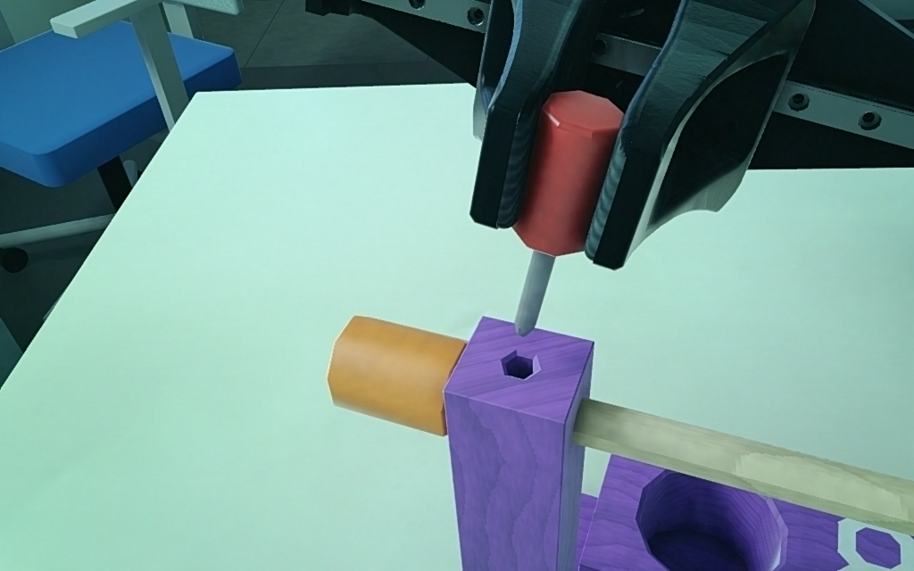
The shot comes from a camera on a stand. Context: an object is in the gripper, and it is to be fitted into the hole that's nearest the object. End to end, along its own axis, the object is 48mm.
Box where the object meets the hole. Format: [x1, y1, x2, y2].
[420, 200, 630, 410]
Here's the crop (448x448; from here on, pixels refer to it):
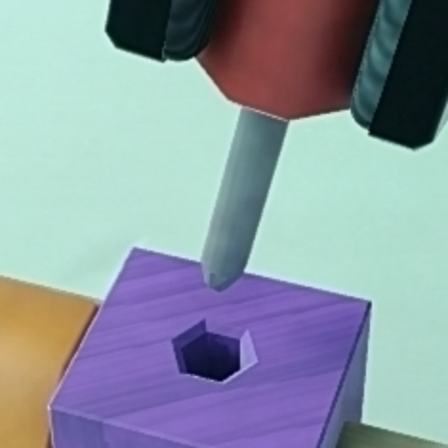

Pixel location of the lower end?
[217, 284]

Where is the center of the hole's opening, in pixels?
[214, 351]

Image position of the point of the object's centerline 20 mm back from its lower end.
[266, 113]

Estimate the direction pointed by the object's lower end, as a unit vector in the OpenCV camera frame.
[-0.14, 0.75, 0.65]

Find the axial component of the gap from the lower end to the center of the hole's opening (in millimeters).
6.1

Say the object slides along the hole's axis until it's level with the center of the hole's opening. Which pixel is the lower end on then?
[217, 331]

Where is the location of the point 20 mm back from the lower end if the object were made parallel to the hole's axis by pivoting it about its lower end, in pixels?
[217, 111]

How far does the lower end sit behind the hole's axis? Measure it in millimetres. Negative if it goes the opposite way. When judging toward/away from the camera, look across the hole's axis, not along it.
+2.5

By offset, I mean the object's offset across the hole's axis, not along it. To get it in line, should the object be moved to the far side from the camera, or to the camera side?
To the camera side, 2.5 mm.

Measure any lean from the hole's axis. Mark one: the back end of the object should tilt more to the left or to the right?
left
